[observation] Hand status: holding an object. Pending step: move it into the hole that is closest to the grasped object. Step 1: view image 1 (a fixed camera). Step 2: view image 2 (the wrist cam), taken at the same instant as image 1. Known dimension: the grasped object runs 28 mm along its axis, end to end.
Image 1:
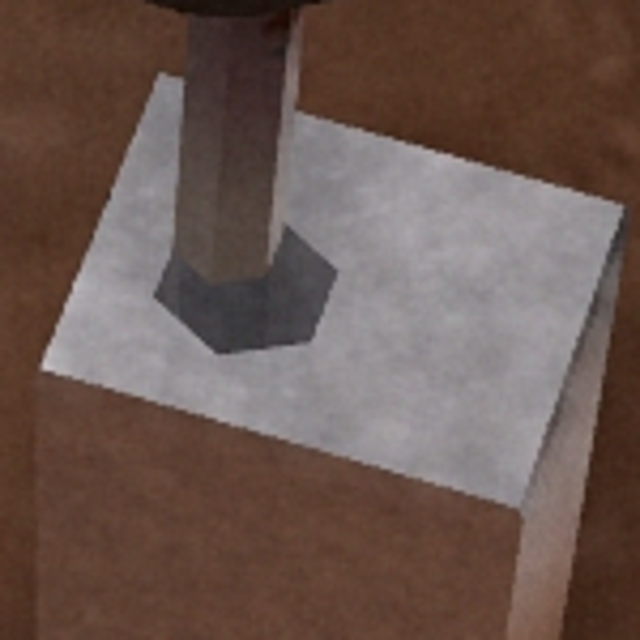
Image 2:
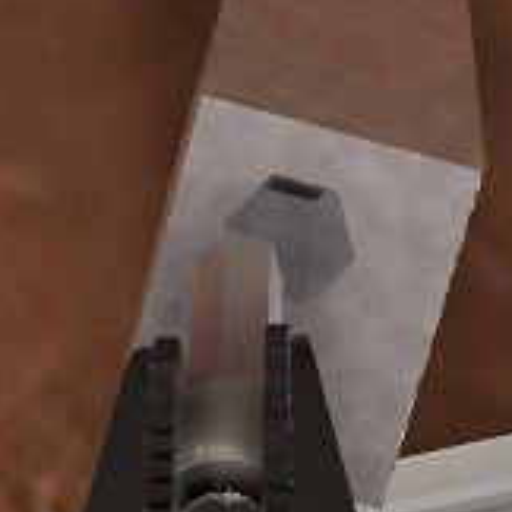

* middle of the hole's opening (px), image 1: [246, 283]
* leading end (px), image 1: [227, 240]
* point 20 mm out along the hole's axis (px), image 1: [262, 2]
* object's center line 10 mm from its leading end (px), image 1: [239, 92]
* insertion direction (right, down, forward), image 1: [-0.04, 0.49, 0.87]
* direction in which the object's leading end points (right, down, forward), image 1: [-0.05, 0.52, 0.86]
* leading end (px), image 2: [240, 270]
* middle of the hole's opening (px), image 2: [289, 240]
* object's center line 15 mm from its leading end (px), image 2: [232, 395]
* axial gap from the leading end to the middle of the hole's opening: 6.7 mm
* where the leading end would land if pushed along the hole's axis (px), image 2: [247, 225]
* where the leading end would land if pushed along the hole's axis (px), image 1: [223, 329]
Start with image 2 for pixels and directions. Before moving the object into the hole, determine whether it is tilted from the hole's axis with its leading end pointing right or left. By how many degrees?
2.1° left
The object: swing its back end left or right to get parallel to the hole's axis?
left
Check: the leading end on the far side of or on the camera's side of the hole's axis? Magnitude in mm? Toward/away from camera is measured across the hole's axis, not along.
0.5 mm to the camera's side
